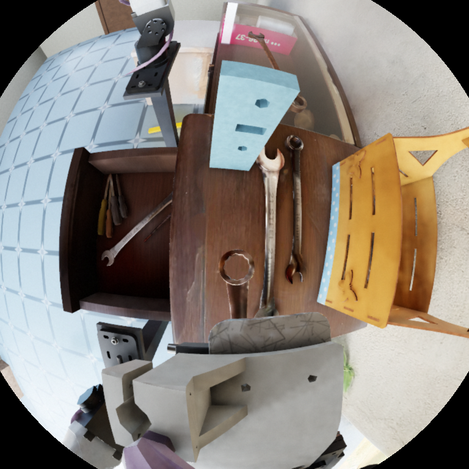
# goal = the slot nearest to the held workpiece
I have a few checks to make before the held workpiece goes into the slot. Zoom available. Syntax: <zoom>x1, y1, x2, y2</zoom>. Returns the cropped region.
<zoom>120, 70, 400, 350</zoom>
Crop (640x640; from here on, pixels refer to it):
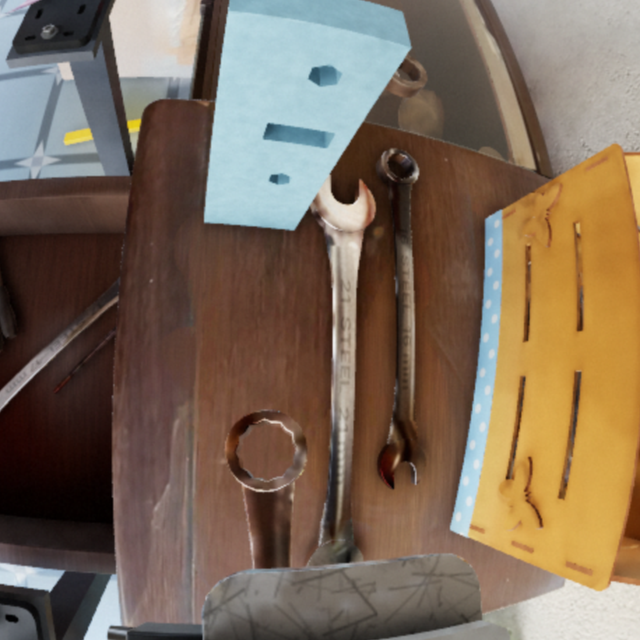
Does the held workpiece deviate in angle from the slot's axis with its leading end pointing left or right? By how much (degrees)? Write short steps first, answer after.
Leading end at (265, 411)
50 mm back along its center line: (270, 546)
If it were straight, that would be at (260, 541)
The difference has a component of 10.7 px right
At about 2.7 px/mm, that's 10.7 / 2.7 = 4.0 mm
Its tail end leans asin(4.0 / 50) = 5° that way, so its leading end points left
So: Left, 5°
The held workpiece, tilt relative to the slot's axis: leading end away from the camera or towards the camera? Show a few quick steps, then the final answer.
If it were straight, the held workpiece would be seen about 91° from end-on
It's seen about 80° from end-on
Its tail end leans 91 - 80 = 11° towards the camera, so its leading end points away from the camera
So: Away
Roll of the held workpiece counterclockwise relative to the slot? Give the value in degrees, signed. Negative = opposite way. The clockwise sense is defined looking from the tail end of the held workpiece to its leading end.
15
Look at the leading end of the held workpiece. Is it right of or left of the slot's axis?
Left
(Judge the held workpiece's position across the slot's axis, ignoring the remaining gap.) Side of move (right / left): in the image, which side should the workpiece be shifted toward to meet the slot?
Right
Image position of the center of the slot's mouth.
(298, 135)
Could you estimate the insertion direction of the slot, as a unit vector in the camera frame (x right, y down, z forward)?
[0.03, -1.00, 0.07]
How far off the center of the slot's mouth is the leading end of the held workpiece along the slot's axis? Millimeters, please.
118.7 mm
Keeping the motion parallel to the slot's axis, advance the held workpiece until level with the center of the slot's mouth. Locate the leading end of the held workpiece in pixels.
(274, 134)
